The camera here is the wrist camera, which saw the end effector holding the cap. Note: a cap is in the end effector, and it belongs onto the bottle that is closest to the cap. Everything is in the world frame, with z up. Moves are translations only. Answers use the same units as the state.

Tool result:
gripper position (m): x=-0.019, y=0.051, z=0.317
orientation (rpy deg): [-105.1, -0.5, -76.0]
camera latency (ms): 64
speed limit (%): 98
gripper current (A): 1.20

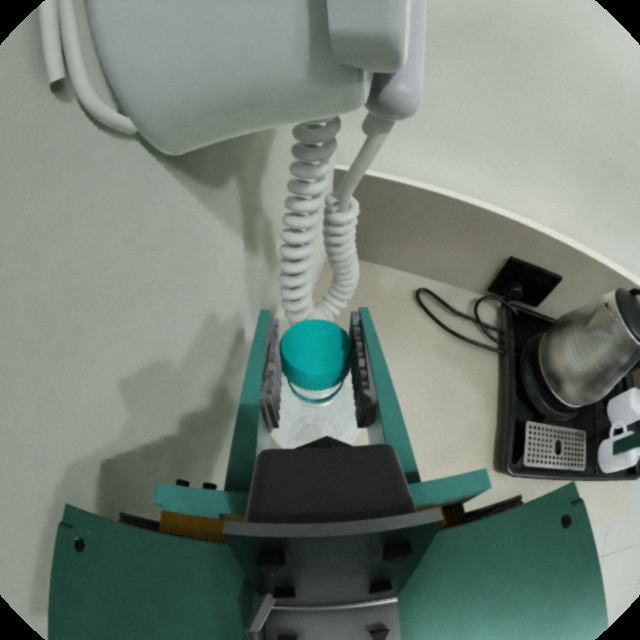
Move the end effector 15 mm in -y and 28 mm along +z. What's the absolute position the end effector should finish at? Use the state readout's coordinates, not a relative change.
x=-0.019, y=0.036, z=0.345
